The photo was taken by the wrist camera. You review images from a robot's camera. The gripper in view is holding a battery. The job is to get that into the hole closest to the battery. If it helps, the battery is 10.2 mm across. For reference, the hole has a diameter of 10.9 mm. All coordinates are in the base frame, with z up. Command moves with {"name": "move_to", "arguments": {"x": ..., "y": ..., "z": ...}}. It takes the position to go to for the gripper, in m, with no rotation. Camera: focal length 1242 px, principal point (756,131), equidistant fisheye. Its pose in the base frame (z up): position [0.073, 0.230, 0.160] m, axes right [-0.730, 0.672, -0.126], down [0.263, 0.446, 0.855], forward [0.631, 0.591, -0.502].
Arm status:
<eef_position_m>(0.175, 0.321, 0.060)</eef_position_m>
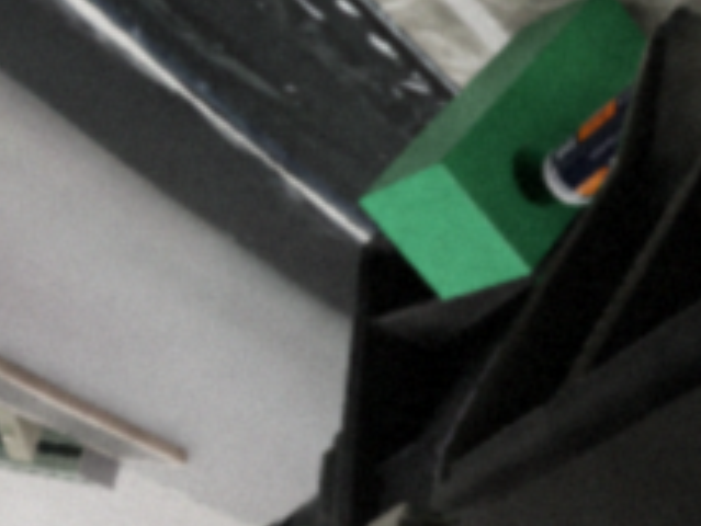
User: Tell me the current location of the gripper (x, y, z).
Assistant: (0.175, 0.321, 0.060)
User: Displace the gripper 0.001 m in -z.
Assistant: {"name": "move_to", "arguments": {"x": 0.175, "y": 0.321, "z": 0.059}}
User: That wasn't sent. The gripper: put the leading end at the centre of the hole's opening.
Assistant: {"name": "move_to", "arguments": {"x": 0.178, "y": 0.317, "z": 0.061}}
